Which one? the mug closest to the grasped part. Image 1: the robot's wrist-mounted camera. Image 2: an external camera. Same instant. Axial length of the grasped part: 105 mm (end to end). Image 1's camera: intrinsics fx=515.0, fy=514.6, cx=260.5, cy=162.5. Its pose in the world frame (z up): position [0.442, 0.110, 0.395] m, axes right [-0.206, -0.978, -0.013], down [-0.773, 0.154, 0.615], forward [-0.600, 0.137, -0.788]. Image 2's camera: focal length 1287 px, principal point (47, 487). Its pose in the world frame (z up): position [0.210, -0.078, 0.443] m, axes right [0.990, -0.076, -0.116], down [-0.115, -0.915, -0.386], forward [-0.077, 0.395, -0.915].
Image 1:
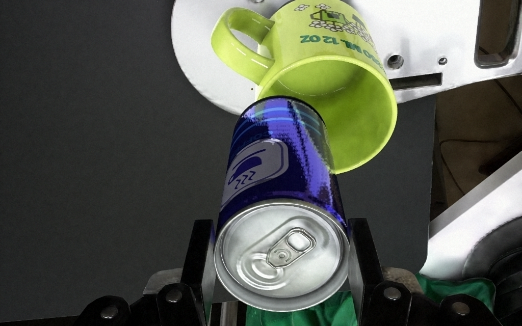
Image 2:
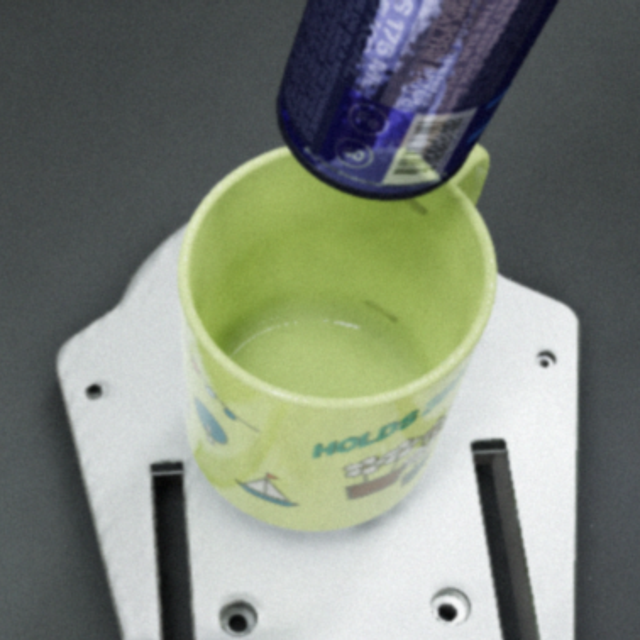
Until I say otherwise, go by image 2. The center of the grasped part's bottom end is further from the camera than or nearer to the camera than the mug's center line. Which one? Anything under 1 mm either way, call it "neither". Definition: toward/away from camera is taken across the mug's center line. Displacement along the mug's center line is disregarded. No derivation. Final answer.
Further
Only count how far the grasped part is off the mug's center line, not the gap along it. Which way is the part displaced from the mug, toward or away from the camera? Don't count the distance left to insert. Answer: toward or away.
away
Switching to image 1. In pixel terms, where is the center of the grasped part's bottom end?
(280, 139)
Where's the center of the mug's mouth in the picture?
(325, 120)
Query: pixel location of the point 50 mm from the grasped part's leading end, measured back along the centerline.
(280, 185)
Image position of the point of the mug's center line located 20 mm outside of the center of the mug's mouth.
(328, 140)
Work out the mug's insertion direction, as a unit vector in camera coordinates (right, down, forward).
[0.01, -0.62, 0.79]
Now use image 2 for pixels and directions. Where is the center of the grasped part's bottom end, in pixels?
(374, 118)
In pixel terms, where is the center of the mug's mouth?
(335, 266)
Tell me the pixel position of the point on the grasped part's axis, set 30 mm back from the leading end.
(410, 37)
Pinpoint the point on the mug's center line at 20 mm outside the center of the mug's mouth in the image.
(342, 224)
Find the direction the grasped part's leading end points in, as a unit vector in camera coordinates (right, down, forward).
[-0.05, 0.38, 0.92]
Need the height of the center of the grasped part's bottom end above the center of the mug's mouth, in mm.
28.2 mm
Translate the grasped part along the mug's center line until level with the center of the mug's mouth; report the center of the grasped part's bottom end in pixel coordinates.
(362, 183)
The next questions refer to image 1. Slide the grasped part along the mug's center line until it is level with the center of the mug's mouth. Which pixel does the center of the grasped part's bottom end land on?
(279, 111)
